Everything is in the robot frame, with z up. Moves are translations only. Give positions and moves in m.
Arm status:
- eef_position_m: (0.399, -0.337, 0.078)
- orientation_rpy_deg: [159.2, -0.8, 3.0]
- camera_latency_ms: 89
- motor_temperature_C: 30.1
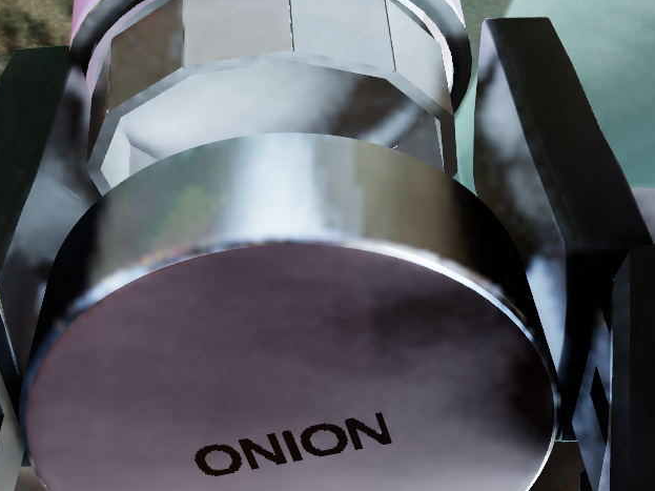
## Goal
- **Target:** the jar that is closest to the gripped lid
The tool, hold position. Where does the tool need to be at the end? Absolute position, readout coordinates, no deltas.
(0.399, -0.337, 0.078)

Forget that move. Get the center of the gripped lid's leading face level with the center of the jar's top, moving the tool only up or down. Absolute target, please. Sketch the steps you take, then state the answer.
Now at (0.399, -0.337, 0.078)
Move by (0.000, 0.000, -0.017)
x: 0.399 + 0.000 = 0.399
y: -0.337 + 0.000 = -0.337
z: 0.078 - 0.017 = 0.061
=> (0.399, -0.337, 0.061)
